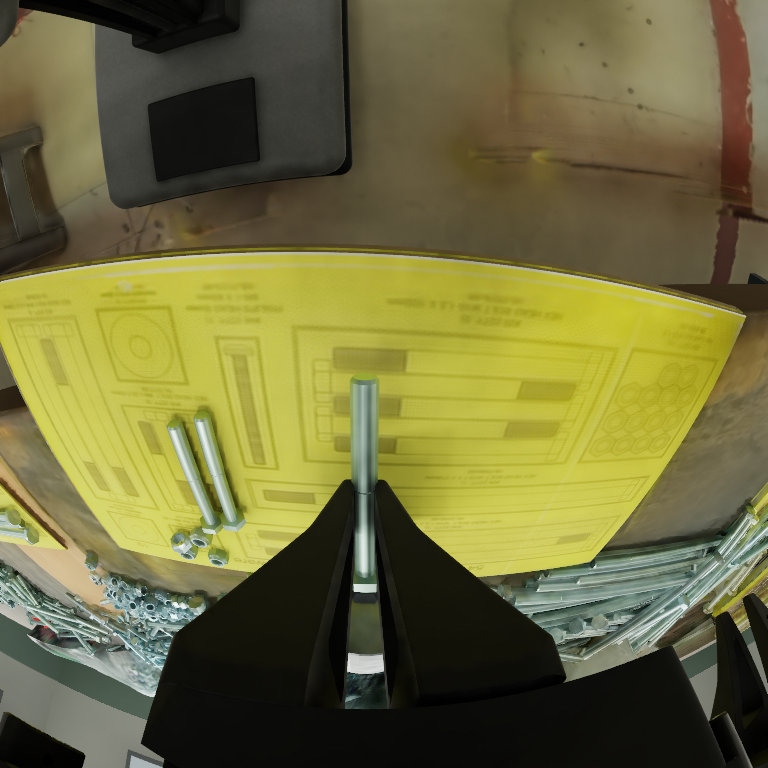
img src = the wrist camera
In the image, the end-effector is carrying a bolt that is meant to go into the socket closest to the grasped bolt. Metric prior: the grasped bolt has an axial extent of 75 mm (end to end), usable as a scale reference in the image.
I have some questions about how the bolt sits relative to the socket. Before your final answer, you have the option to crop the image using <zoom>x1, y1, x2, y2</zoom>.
<zoom>250, 440, 480, 670</zoom>
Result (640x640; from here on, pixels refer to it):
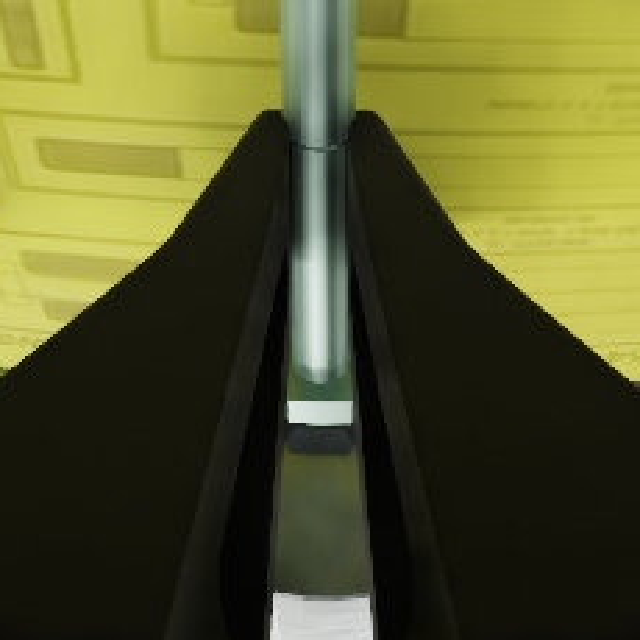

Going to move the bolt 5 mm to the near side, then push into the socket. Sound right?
Not yet. That move goes the wrong way. Tilt the bolt's rear end 16° to the near side, pivoting on its leading end. Move the bolt 5 mm to the far side. Then guide it straight in.
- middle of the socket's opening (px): (320, 412)
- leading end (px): (321, 389)
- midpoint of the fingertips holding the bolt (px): (319, 152)
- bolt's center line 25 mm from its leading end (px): (319, 248)
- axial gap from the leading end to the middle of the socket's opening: 20 mm
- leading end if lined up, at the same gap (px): (322, 353)
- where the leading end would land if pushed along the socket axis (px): (319, 444)
